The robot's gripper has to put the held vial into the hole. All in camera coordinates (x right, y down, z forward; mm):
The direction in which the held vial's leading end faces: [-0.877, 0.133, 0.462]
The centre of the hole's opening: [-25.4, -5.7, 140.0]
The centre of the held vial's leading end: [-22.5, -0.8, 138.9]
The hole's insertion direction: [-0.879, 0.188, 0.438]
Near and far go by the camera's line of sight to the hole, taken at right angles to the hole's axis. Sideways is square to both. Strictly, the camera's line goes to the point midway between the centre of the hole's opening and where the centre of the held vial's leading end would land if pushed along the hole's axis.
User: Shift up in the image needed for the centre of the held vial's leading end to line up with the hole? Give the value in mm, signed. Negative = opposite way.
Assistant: 5.4
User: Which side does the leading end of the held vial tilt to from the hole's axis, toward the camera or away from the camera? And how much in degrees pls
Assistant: 2° away
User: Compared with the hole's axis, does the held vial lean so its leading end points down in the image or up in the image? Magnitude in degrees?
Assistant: 3° up
